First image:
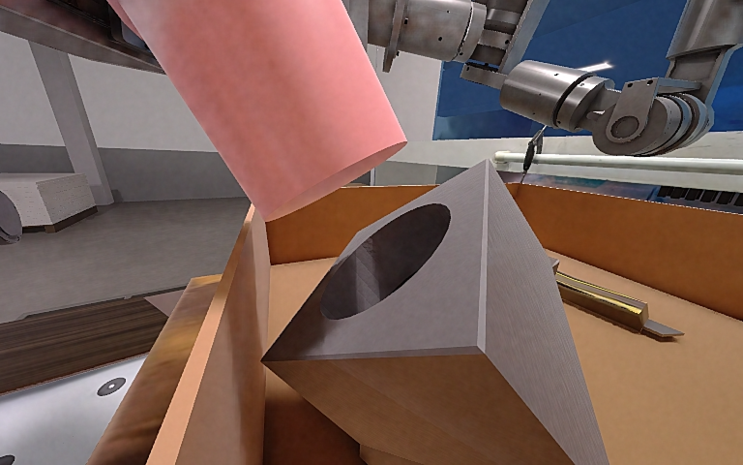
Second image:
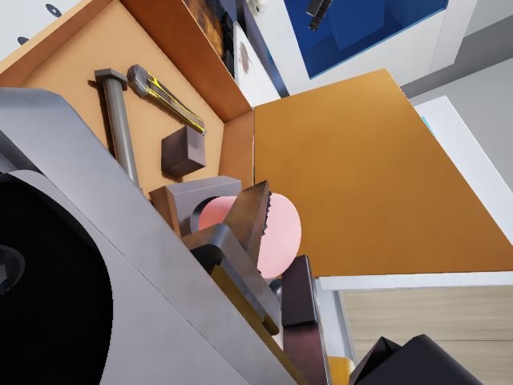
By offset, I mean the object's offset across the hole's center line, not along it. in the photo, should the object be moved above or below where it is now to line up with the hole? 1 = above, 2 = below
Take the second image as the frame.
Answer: 2
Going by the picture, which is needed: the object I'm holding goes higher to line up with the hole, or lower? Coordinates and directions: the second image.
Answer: lower
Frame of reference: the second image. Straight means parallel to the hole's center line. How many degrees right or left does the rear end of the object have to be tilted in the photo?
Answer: 4° left.
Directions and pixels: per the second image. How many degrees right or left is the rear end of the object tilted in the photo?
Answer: 4° right.
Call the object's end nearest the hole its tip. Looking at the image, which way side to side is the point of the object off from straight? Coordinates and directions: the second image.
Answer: Left
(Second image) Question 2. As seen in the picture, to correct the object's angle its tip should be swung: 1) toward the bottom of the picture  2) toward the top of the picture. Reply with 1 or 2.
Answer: 2
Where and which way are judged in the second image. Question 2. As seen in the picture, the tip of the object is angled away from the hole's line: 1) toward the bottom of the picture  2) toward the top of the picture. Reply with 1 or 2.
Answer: 1
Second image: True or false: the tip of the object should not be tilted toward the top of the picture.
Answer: False
